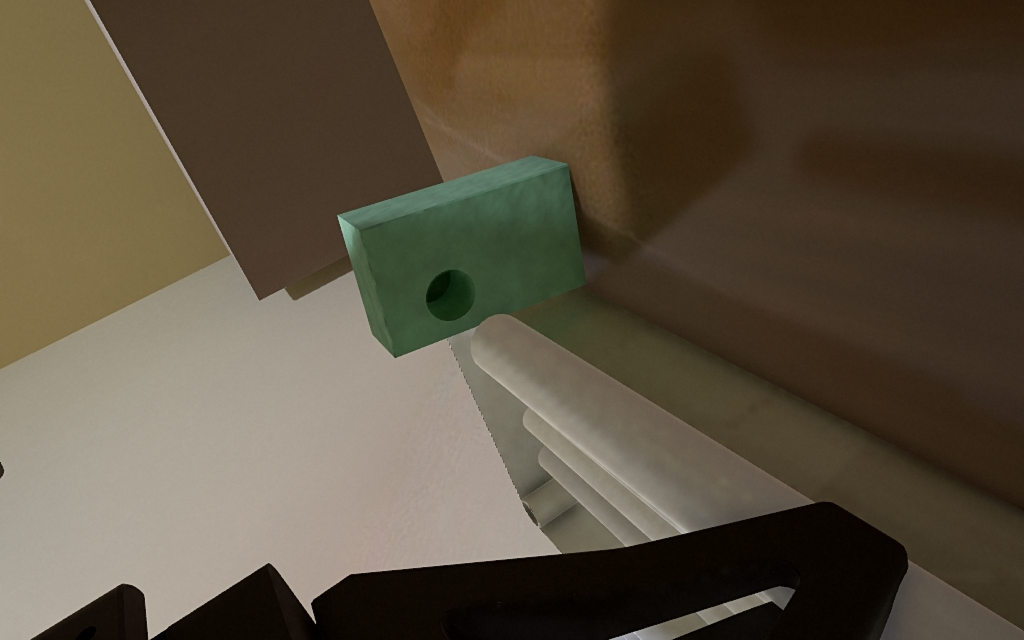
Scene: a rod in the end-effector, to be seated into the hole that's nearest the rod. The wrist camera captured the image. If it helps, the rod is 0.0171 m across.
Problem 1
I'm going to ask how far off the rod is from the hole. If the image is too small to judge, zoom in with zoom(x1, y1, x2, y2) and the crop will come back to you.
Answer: zoom(280, 170, 580, 470)
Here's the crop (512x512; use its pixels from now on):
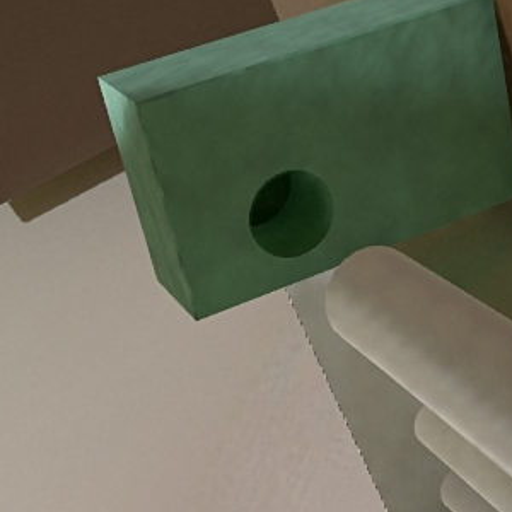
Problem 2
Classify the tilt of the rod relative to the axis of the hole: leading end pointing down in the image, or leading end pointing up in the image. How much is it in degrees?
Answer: 0°
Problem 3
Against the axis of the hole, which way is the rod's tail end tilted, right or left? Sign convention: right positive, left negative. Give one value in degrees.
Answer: 0
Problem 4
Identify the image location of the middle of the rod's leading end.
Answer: [371, 295]
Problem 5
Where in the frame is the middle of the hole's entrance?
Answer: [292, 214]
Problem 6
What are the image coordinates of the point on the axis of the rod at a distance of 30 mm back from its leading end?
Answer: [463, 359]
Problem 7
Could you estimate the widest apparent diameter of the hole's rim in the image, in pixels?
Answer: 92 px
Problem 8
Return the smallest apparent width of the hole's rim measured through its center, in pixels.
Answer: 81 px
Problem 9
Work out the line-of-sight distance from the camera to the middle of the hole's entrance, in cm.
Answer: 25.6 cm
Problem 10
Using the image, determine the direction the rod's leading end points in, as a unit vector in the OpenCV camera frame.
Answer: [-0.46, -0.29, 0.84]
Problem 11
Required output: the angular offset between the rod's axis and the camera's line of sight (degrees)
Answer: 33°
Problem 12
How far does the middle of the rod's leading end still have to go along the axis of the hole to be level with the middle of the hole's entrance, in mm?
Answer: 47.4 mm
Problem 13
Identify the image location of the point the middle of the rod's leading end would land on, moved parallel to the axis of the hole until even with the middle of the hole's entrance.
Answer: [266, 217]
